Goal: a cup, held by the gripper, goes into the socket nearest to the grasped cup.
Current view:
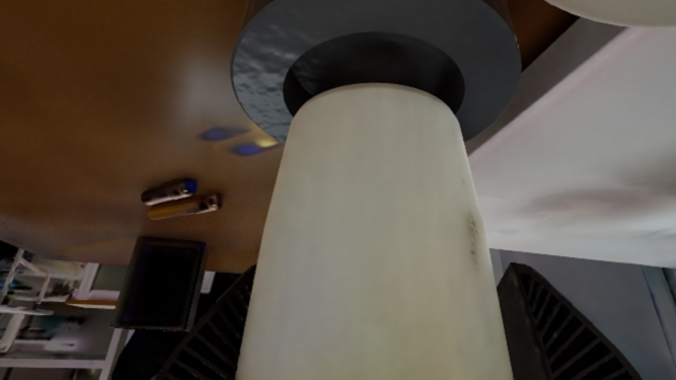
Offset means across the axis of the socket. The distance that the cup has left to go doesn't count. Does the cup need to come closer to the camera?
Yes.

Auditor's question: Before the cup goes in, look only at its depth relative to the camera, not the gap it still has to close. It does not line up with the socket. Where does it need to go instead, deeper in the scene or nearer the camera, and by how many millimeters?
Nearer the camera, 5 mm

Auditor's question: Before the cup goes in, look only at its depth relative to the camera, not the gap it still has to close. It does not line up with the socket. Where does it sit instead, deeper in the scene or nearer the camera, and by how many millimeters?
Deeper in the scene, 5 mm

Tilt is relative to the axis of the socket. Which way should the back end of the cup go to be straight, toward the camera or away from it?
Toward the camera, by 4°.

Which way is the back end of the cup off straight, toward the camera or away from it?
Away from the camera, by 4°.

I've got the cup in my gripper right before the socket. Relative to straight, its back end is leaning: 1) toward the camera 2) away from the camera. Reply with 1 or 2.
2
